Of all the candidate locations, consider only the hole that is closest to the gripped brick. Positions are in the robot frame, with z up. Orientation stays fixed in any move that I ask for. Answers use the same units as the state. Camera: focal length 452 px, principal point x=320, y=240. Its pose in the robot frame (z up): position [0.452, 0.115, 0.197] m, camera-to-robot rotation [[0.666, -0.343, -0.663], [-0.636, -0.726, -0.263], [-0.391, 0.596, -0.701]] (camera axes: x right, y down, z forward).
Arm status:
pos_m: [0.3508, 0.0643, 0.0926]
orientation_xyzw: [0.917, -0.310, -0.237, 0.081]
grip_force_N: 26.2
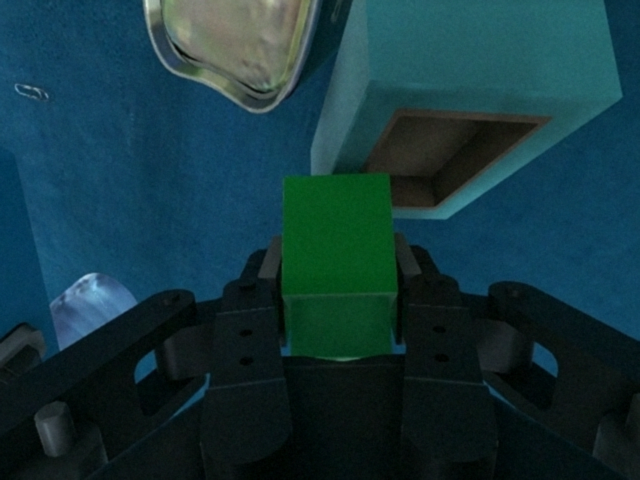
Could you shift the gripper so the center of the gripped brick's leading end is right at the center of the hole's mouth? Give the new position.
[0.3863, 0.0629, 0.0918]
